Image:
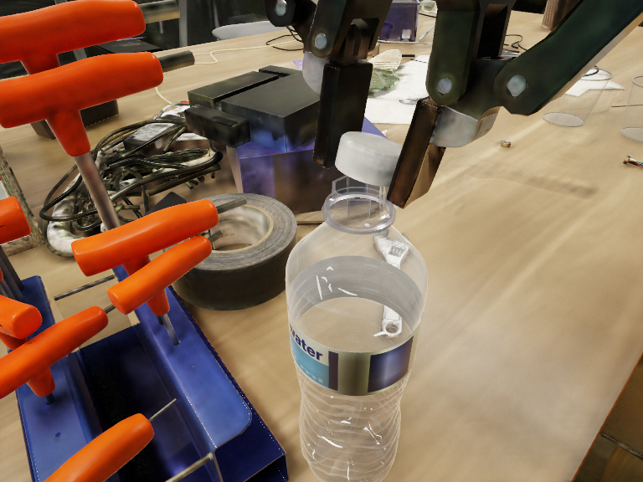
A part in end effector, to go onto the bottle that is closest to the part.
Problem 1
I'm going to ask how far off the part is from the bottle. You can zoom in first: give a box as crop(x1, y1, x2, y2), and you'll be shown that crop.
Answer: crop(280, 100, 410, 230)
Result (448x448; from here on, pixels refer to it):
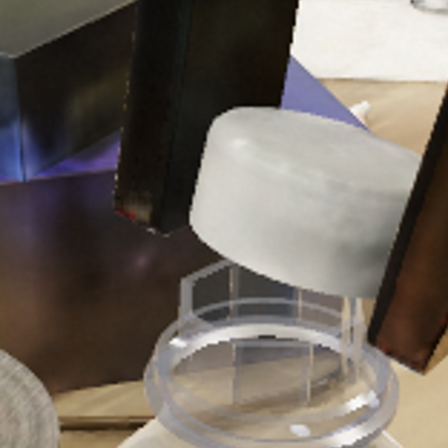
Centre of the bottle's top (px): [271, 299]
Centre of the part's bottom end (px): [305, 246]
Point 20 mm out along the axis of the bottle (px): [282, 129]
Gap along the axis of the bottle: 0.006 m
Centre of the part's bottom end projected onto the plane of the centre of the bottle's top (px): [301, 296]
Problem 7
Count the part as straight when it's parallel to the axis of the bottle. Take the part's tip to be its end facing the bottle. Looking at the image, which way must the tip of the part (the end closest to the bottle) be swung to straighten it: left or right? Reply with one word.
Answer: right
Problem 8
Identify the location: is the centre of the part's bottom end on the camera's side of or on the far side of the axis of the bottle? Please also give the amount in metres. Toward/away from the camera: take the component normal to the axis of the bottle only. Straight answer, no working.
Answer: Far side, 0.001 m
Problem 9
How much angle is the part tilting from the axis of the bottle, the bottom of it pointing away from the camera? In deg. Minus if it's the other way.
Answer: -9
